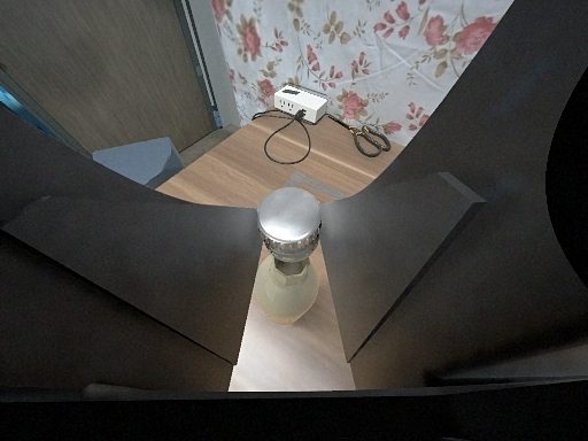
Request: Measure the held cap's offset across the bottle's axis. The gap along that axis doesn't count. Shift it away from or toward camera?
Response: Toward

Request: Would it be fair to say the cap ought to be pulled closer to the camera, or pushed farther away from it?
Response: pulled

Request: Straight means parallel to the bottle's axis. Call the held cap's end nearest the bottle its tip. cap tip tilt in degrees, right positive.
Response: 6.4

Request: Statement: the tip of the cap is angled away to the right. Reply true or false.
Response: true

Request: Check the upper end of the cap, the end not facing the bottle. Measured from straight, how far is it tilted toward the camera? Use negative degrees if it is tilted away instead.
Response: 2.8°

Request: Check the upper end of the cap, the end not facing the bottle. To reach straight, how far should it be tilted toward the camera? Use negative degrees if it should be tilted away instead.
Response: -2.8°

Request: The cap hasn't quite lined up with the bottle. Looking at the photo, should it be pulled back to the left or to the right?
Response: It should be pulled back to the right.

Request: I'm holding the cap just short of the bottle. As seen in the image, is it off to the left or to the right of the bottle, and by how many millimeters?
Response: To the left, 1.3 mm
